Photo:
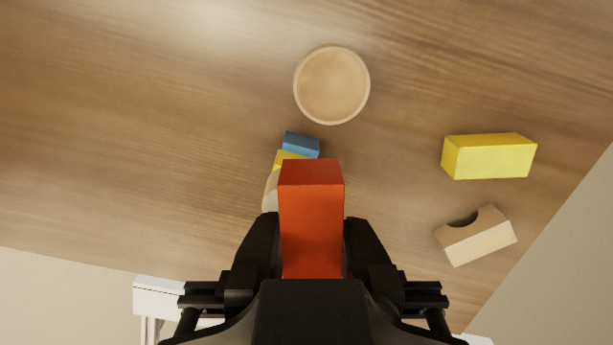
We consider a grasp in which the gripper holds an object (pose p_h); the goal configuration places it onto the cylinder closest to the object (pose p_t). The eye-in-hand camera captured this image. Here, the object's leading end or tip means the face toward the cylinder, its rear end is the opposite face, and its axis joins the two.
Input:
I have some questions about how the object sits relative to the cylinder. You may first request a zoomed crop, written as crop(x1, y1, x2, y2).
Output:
crop(220, 90, 420, 290)
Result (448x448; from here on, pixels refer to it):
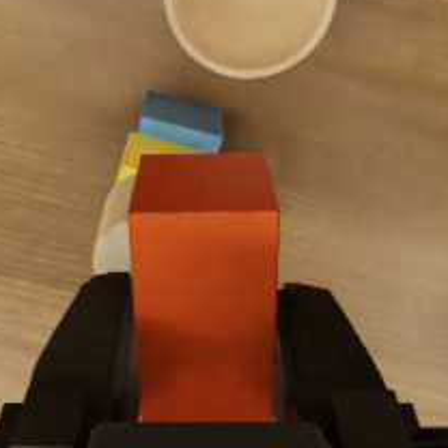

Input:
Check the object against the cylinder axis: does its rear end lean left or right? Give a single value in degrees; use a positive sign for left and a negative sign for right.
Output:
0

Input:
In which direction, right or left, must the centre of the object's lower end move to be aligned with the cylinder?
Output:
left

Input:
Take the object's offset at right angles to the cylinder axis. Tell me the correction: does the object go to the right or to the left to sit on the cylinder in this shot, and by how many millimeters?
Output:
To the left, 15.7 millimeters

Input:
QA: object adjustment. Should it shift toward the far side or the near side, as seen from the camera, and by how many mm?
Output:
Far side, 12.1 mm

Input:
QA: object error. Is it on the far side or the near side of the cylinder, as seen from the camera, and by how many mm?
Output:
Near side, 12.1 mm
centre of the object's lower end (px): (205, 265)
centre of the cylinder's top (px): (145, 265)
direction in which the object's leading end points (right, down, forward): [0.00, -0.42, 0.91]
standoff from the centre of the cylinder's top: 16.5 mm
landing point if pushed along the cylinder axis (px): (204, 231)
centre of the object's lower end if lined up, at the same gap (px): (140, 301)
